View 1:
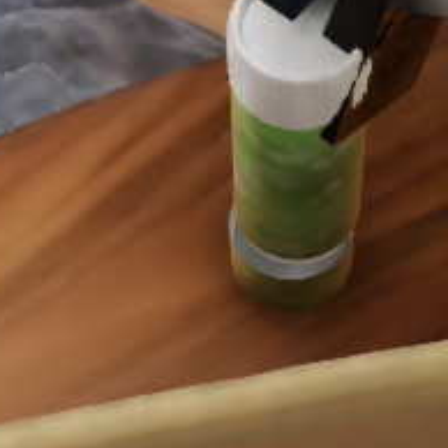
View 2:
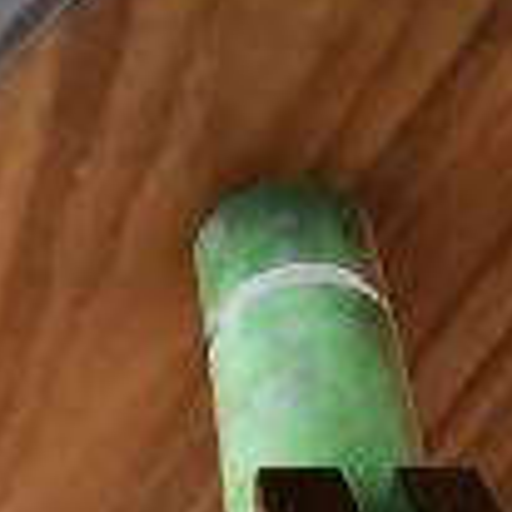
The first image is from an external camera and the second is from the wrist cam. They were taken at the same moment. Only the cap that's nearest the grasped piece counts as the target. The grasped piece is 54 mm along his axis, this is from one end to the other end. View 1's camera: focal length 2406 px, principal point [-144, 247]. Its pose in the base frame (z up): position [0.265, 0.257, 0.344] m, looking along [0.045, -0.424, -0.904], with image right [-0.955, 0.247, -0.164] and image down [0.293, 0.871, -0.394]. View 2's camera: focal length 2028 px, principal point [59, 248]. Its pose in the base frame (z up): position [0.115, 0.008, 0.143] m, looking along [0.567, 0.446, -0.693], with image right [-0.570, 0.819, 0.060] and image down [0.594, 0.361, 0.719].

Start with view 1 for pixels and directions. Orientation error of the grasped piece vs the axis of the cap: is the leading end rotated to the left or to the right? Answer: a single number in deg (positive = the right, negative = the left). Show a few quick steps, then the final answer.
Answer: Leading end at [296, 219]
50 mm back along its center line: [304, 39]
If it were straight, that would be at [296, 62]
The difference has a component of 7.7 px to the right
At about 7.83 px/mm, that's 7.7 / 7.83 = 1.0 mm
Its back end leans asin(1.0 / 50) = 1° that way, so its leading end points to the left
Answer: -1
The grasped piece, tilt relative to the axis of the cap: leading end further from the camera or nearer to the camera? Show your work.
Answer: Leading end at [296, 219]
50 mm back along its center line: [304, 39]
If it were straight, that would be at [296, 62]
The difference has a component of 23.4 px further from the camera
At about 6.84 px/mm, that's 23.4 / 6.84 = 3.4 mm
Its back end leans asin(3.4 / 50) = 4° that way, so its leading end points nearer to the camera
Answer: nearer
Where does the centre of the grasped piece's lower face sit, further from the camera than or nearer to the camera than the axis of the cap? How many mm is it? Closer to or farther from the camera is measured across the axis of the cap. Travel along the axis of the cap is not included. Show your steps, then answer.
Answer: View 1: leading end at [296, 219], cap at [291, 236]
View 2: leading end at [298, 316], cap at [294, 302]
Let g be the gap along the axis, d the offset away from view 1's camera, and s the offset to the right in view 1
s ≈ 0.7 mm
In view 1 it looks 2.6 mm out along the axis: 0.4 g + 0.92 d = 2.6
In view 2 it looks 1.5 mm out along the axis: 0.75 g - 0.6 d - 0.27 s = 1.5
Solving: g = 3.3 mm, d = 1.4 mm
Answer: further, 1.4 mm
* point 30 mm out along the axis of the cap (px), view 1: [291, 149]
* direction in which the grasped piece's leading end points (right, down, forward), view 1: [0.14, 0.46, 0.88]
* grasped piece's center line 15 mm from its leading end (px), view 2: [318, 430]
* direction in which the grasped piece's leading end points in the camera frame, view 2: [-0.04, -0.67, 0.74]
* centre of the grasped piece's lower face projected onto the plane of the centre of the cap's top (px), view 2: [293, 291]
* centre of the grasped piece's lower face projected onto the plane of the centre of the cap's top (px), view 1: [296, 228]
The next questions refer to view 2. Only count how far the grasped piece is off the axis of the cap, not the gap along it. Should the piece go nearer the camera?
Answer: No
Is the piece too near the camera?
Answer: Yes
